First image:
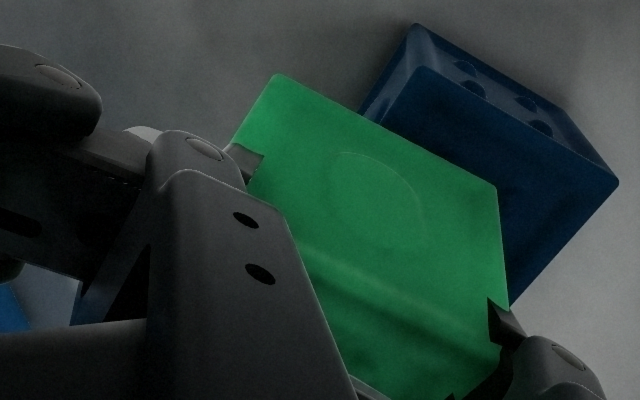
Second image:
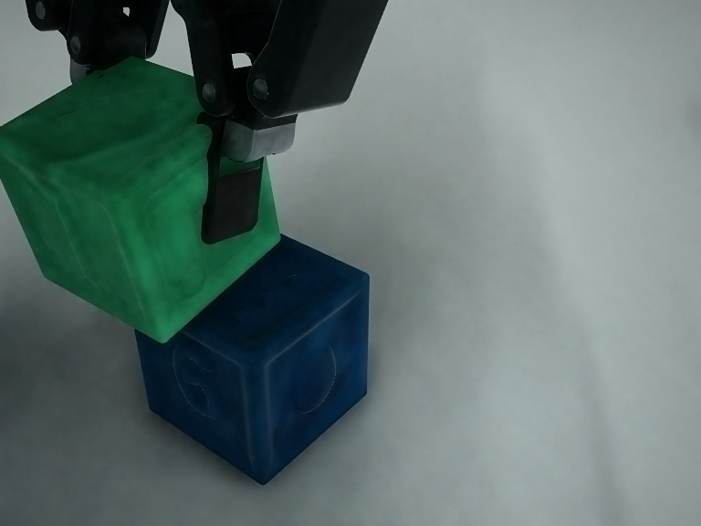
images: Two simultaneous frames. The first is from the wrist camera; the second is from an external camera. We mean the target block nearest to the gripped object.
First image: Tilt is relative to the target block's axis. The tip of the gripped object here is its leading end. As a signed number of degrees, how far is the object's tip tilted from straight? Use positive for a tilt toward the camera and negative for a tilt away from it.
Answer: +7°
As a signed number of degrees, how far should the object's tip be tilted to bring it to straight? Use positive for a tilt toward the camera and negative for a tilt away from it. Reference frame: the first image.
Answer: -7°
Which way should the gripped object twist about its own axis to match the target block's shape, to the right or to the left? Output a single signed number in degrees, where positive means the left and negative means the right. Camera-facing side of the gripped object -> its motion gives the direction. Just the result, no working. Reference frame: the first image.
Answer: -2
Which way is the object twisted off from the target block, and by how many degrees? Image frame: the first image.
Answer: Counterclockwise, 2°
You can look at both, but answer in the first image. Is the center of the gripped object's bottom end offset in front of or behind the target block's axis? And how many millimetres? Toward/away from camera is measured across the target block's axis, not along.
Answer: 2.0 mm in front
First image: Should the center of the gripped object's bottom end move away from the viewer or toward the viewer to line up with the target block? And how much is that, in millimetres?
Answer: 2.0 mm away
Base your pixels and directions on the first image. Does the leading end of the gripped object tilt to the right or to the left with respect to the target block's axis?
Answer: right
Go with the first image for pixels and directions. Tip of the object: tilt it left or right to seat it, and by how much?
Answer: Left by 4°
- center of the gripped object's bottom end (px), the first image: [335, 215]
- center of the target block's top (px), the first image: [452, 217]
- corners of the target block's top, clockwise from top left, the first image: [417, 61], [624, 184], [481, 343], [299, 246]
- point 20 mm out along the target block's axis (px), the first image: [460, 261]
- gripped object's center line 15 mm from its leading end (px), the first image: [324, 254]
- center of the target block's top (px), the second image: [249, 279]
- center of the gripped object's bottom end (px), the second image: [164, 259]
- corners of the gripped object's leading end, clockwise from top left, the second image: [42, 279], [164, 189], [283, 241], [164, 347]
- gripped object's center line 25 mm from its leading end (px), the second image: [145, 197]
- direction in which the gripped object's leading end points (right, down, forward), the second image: [0.07, 0.74, 0.67]
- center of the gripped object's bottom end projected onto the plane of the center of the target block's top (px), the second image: [165, 269]
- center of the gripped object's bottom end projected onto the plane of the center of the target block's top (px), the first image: [336, 208]
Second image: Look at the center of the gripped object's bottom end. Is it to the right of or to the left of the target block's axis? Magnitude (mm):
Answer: 25.9 mm left
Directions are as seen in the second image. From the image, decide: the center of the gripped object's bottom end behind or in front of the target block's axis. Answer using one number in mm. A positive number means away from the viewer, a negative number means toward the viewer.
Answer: 10.7
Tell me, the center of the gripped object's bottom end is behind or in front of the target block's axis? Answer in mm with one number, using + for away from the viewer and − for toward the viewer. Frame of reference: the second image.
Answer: 10.7
